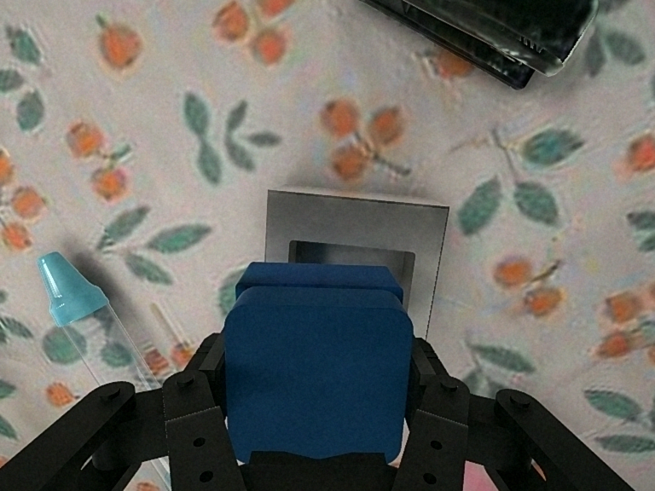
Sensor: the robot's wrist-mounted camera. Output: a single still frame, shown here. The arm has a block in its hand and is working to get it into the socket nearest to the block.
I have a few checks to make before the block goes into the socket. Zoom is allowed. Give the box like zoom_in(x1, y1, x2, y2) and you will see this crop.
zoom_in(120, 161, 450, 491)
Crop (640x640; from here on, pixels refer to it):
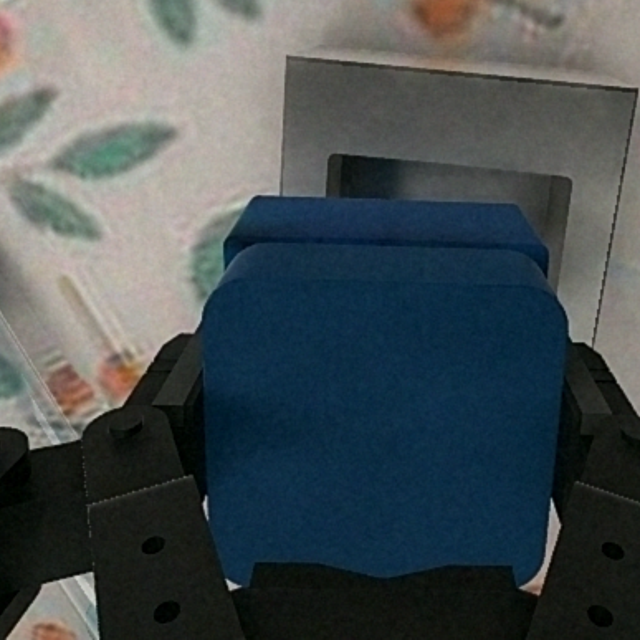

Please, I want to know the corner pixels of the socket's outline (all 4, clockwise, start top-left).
(328, 151), (575, 176), (541, 394), (314, 368)

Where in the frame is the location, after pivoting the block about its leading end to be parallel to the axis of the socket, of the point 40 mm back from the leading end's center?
(364, 418)

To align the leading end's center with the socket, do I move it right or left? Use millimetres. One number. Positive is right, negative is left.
13.6

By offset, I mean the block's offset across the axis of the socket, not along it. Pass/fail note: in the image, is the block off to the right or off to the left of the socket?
Off to the left

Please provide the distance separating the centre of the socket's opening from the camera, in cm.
18.4 cm

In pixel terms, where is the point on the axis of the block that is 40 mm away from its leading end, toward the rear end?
(380, 416)

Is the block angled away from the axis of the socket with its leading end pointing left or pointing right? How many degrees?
left, 4 deg

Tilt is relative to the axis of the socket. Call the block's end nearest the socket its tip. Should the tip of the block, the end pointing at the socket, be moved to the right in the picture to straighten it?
Yes

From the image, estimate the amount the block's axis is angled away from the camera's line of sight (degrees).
26 deg

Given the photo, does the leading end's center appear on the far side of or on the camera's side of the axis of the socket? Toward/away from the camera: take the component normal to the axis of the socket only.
far side

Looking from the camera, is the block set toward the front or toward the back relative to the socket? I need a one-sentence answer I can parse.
It is set toward the back.

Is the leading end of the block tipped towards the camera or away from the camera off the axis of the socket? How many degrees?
away, 1 deg

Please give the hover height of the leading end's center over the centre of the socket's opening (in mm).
21.3 mm

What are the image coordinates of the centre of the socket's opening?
(438, 277)

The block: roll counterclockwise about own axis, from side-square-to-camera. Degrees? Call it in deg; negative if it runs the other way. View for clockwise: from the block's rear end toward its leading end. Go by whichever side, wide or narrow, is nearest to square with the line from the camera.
-1

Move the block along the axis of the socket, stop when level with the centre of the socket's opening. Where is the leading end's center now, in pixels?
(389, 284)

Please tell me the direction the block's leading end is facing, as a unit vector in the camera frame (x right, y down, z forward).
[-0.02, -0.22, 0.97]

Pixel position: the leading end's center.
(382, 319)
